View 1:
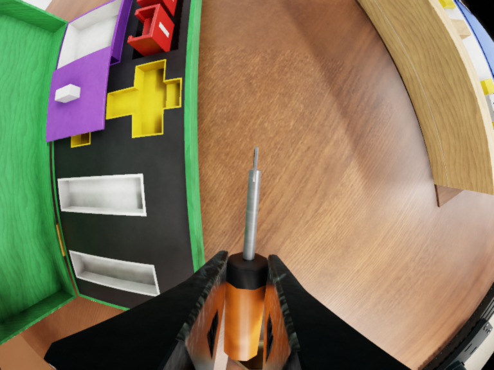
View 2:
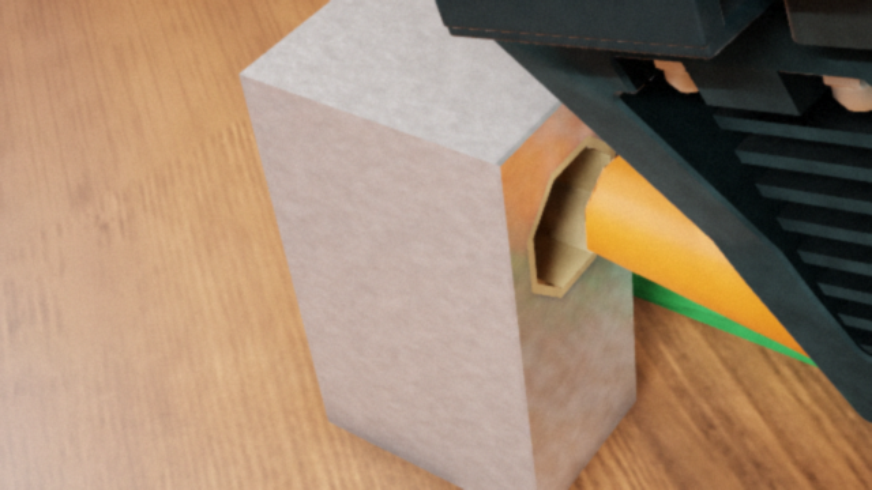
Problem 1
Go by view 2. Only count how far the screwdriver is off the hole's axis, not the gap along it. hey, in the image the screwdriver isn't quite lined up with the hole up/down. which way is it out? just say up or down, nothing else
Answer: up
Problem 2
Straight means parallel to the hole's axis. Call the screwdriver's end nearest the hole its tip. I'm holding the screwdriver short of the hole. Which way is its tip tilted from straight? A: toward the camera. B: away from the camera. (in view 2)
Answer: B
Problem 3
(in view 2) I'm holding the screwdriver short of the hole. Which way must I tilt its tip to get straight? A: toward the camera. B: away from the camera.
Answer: A
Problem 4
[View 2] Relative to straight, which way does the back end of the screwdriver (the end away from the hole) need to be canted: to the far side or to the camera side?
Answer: Far side
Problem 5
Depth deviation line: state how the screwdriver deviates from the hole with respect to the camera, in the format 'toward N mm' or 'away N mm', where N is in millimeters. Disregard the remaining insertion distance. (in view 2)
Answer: away 8.1 mm
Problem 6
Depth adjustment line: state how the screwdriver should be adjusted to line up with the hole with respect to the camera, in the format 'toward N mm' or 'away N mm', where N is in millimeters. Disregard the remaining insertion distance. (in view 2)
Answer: toward 8.1 mm
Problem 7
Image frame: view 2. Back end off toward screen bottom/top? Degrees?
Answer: Toward screen bottom, 4.8°
